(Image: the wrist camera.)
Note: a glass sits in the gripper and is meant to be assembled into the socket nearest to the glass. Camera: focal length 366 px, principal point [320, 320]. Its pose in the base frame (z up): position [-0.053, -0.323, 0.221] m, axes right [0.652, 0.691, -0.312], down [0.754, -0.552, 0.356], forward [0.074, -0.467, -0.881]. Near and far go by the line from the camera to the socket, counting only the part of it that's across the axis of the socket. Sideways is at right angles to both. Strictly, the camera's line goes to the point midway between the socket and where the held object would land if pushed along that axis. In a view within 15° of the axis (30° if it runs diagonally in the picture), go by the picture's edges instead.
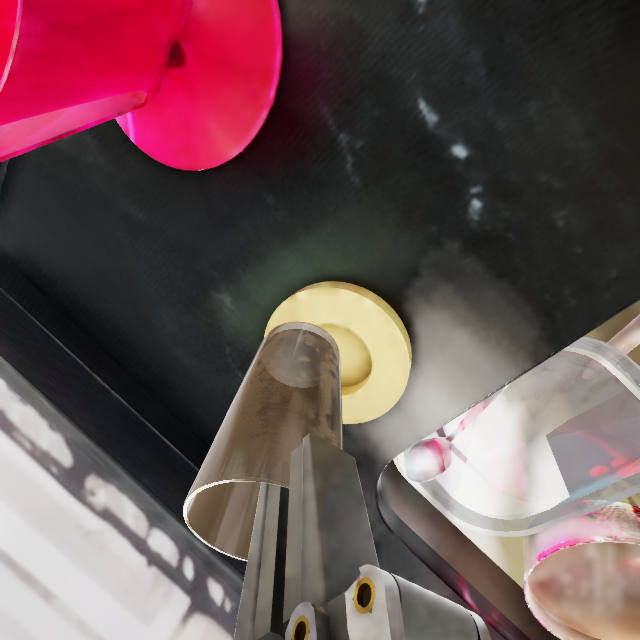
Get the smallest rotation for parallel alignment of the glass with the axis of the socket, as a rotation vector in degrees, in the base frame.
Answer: [1, -17, 0]
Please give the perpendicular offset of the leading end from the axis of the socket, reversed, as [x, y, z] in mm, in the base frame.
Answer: [17.8, 8.8, 0.0]
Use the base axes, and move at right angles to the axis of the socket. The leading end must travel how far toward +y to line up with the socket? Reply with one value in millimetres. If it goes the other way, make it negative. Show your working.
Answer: Move to the right ≈ 19.5 mm, along [0.97, 0.26, 0.00]
Move further from the camera ≈ -3.8 mm, along [0.26, -0.97, 0.00]
y: 19.5 × 0.26 + -3.8 × -0.97 = 8.8 mm
Answer: 8.8
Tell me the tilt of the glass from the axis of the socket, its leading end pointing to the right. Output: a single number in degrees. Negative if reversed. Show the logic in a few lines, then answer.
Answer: Leading end at [300, 353]
50 mm back along its center line: [288, 411]
If it were straight, that would be at [266, 394]
The difference has a component of 27.4 px to the right
At about 1.88 px/mm, that's 27.4 / 1.88 = 14.6 mm
Its rear end leans asin(14.6 / 50) = 17° that way, so its leading end points to the left
Answer: -17
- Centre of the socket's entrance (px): [331, 360]
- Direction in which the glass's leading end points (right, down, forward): [0.09, -0.55, 0.83]
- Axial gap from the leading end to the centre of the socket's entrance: 8.6 mm
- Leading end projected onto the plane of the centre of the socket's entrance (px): [305, 347]
